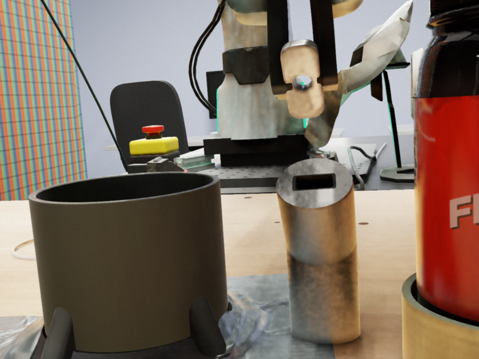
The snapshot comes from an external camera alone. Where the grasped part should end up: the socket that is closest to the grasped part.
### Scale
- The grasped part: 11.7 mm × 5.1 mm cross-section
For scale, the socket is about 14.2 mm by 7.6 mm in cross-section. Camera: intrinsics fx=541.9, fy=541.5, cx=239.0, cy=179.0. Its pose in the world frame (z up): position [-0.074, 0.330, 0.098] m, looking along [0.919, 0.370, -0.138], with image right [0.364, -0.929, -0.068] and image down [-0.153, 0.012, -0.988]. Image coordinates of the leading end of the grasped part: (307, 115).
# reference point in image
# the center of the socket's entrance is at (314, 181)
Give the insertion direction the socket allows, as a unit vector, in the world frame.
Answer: [0.53, 0.08, -0.84]
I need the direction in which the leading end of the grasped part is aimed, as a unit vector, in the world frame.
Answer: [0.44, 0.04, -0.90]
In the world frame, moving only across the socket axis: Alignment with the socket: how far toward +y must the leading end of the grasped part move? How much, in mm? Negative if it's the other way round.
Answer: 1.7
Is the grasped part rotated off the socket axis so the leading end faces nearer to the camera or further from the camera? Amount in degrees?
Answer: Nearer, 6.3°
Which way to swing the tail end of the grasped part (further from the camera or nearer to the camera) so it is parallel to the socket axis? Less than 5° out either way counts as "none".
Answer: Nearer
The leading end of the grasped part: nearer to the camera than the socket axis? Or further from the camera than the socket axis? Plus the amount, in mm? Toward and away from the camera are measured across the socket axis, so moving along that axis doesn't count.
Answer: Nearer, 4.4 mm
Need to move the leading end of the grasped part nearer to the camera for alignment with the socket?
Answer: No
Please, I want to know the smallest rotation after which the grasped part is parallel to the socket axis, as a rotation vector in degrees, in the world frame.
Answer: [2, -6, 1]
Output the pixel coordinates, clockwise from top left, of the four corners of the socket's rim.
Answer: (295, 176), (332, 174), (333, 187), (295, 189)
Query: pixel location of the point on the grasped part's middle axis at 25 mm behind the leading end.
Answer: (297, 43)
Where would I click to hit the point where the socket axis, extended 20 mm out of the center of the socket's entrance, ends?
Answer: (308, 139)
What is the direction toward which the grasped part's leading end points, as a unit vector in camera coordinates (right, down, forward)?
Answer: [0.19, 0.82, 0.54]
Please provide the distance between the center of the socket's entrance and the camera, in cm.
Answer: 20.7 cm
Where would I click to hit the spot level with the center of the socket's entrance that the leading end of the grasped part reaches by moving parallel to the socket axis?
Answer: (316, 189)
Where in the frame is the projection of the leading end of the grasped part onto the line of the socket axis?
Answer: (305, 108)
